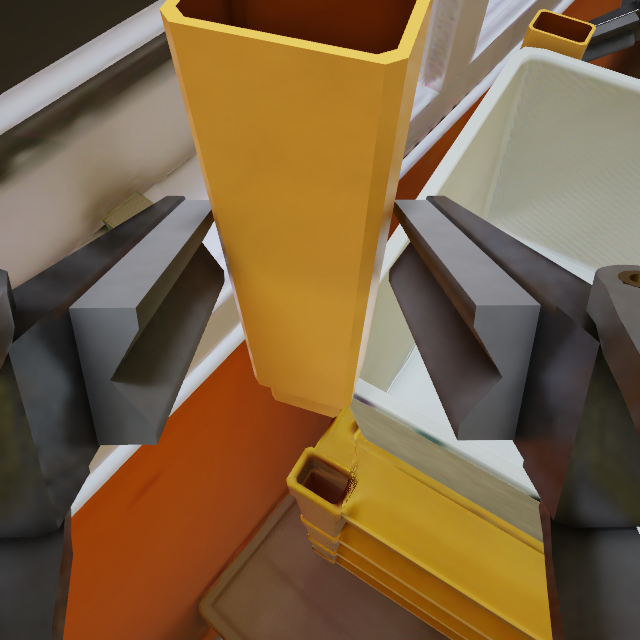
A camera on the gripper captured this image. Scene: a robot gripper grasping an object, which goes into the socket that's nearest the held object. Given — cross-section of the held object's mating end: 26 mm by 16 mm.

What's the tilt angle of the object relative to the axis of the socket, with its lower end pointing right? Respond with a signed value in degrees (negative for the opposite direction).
-1
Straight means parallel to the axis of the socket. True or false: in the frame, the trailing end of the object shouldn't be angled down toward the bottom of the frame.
False
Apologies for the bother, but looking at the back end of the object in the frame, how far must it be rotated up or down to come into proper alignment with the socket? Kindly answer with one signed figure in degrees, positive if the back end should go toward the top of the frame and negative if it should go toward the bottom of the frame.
-2°
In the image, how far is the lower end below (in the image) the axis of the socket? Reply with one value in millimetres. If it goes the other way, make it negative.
-10.3
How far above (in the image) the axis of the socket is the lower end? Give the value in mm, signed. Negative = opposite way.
+10.3
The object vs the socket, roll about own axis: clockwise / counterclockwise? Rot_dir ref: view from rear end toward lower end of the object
Counterclockwise
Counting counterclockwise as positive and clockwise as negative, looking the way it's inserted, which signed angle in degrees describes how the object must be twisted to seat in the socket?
-14°
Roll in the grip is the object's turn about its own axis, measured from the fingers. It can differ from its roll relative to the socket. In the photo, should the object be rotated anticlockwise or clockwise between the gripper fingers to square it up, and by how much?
It should be rotated 19° anticlockwise between the fingers.
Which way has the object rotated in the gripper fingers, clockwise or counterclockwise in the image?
Clockwise
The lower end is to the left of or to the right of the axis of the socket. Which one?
Left
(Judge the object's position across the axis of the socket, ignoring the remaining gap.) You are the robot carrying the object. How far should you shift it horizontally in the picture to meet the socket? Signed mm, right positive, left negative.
+3.2 mm
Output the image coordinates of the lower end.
(310,389)
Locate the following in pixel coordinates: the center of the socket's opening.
(322,480)
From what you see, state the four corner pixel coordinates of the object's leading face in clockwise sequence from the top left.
(285,361), (349,380), (337,419), (270,398)
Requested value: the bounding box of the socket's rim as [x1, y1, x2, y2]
[294, 454, 350, 506]
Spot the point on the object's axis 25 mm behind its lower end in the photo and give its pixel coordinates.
(310,361)
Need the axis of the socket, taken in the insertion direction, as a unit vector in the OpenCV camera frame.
[0.01, 0.47, 0.88]
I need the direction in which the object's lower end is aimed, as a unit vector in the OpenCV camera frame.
[-0.01, 0.50, 0.87]
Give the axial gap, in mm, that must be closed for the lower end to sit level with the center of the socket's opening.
Can't tell exactly when looking along the axis: roughly 108 to 140 mm. A look from the side would settle it.
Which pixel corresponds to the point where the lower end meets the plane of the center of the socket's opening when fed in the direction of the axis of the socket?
(317,461)
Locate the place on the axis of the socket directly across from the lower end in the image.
(319,416)
